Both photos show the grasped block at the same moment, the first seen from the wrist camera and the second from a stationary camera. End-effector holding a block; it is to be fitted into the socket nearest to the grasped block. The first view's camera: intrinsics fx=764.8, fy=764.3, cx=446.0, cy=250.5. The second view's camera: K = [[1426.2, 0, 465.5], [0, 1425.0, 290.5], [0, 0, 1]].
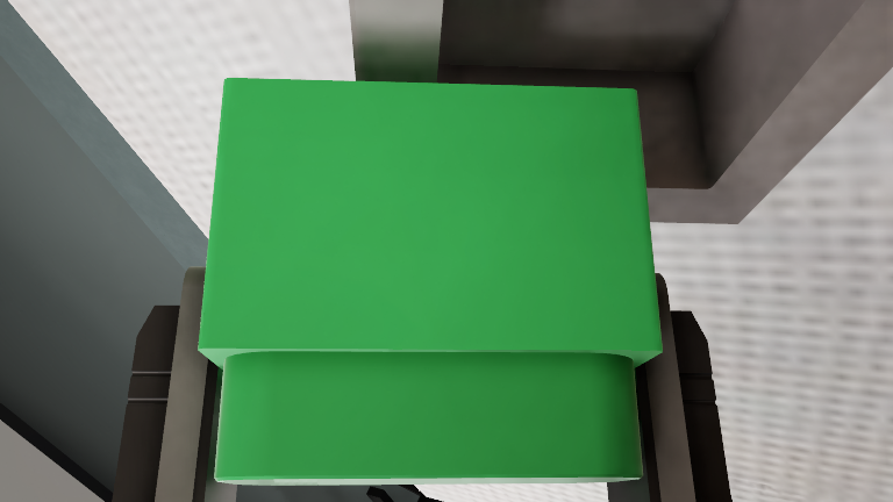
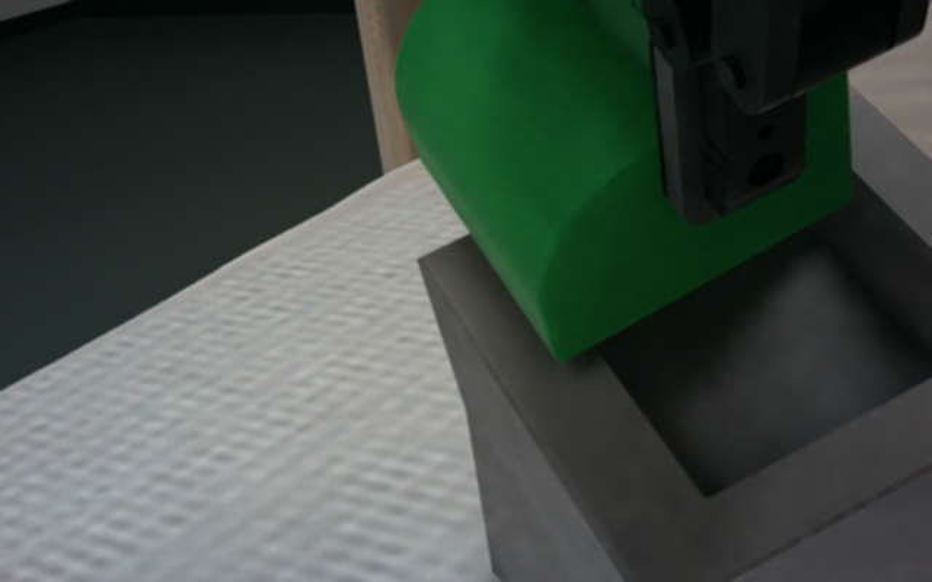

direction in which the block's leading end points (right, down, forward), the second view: [0.24, 0.58, 0.78]

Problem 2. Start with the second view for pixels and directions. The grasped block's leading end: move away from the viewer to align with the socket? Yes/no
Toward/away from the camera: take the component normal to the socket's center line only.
no

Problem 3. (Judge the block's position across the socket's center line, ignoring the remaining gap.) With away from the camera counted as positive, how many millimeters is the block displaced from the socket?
24.7 mm

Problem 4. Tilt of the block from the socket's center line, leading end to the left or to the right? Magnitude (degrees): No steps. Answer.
right, 3 degrees

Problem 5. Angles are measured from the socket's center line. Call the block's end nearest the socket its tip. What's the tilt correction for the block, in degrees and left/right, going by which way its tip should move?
3° left
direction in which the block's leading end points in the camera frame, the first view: [-0.01, -0.95, 0.32]
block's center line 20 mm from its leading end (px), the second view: [606, 104]

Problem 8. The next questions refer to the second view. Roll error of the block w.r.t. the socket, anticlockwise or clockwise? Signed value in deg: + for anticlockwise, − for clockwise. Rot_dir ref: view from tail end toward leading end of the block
0
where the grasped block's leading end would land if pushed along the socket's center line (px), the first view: [426, 127]
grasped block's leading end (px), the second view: [623, 175]

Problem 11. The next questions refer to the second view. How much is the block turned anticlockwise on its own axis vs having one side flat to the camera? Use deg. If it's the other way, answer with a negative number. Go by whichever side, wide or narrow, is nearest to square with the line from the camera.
+20

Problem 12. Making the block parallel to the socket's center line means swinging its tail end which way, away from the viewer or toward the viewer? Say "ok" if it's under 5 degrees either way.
ok

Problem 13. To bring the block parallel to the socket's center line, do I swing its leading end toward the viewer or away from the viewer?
toward
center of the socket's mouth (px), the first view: [606, 106]
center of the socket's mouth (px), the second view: [760, 294]
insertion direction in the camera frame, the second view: [0.18, 0.62, 0.77]
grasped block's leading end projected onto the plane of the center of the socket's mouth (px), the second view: [627, 207]
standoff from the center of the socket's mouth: 9.2 mm
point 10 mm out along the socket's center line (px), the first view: [611, 154]
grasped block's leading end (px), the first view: [425, 170]
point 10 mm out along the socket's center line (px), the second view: [759, 259]

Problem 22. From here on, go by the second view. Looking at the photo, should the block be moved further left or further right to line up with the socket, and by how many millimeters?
Further right, 23.4 mm

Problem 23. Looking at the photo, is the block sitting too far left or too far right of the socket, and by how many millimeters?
Too far left, 23.4 mm

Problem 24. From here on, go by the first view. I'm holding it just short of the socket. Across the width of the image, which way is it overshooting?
To the left.

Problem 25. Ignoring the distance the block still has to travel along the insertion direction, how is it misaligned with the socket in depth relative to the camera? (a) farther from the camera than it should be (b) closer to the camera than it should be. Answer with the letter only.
a

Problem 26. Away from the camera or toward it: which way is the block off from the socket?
away
